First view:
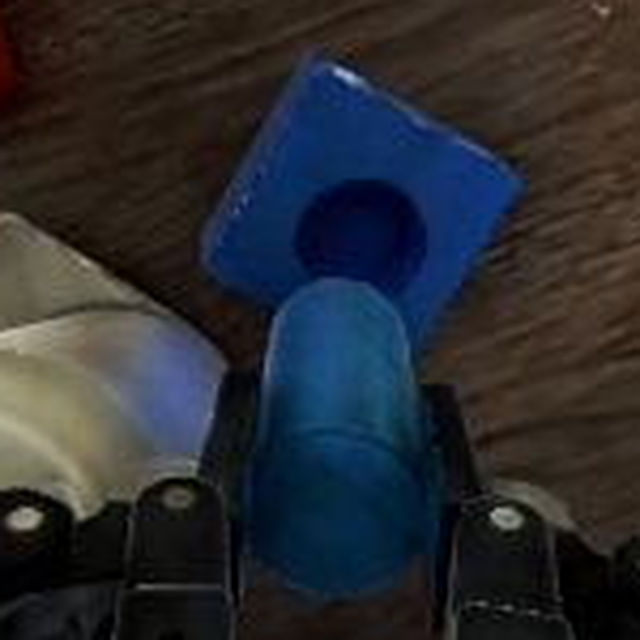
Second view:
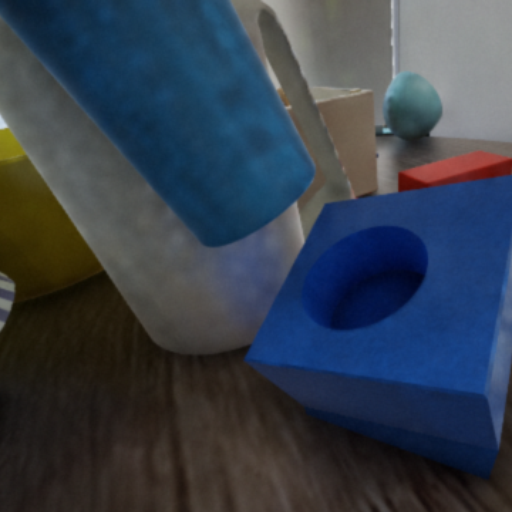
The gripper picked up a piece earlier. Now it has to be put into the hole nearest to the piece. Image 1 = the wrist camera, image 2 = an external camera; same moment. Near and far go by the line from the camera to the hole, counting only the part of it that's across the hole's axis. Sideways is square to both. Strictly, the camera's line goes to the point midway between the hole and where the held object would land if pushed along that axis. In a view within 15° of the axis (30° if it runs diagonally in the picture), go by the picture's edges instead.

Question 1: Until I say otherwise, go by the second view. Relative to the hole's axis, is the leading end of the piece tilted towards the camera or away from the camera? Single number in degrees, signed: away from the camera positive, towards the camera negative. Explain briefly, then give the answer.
If it were straight, the piece would be seen about 67° from end-on
It's seen about 75° from end-on
Its rear end leans 75 - 67 = 8° away from the camera, so its leading end points towards the camera
Answer: -8
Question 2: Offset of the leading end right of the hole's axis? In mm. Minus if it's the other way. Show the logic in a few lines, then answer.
Leading end at (258, 204), hole at (360, 273)
Gap along the axis ≈ 22.4 mm
Pushed straight in, it lands at (308, 274)
Its miss has a component of 44.1 px left
Scale that way ≈ 3.95 px/mm
Offset = 44.1 / 3.95 = 11.2 mm
Answer: -11.2
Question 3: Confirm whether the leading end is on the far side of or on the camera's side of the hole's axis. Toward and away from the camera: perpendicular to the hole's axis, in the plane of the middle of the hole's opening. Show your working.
The second view: leading end at (258, 204), hole at (360, 273)
The first view: leading end at (338, 340), hole at (360, 244)
Let g be the gap along the axis, d the offset away from the second view's camera, and s the offset to the right in the second view
s ≈ -11.2 mm
In the second view it looks 23.7 mm out along the axis: 0.76 g + 0.65 d + 0.06 s = 23.7
In the first view it looks -13.2 mm across the axis (right is positive): -0.98 d + 0.18 s = -13.2
Solving: g = 22.3 mm, d = 11.4 mm
Answer: Far side
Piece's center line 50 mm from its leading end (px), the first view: (335, 478)
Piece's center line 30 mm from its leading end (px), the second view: (143, 36)
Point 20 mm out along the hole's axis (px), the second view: (323, 205)
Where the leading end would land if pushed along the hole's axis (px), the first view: (326, 300)
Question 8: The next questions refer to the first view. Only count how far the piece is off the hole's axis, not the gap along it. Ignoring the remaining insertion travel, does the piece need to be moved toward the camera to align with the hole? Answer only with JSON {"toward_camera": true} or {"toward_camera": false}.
{"toward_camera": true}
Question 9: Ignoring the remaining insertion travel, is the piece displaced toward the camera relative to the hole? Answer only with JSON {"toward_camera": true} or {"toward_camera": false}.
{"toward_camera": false}
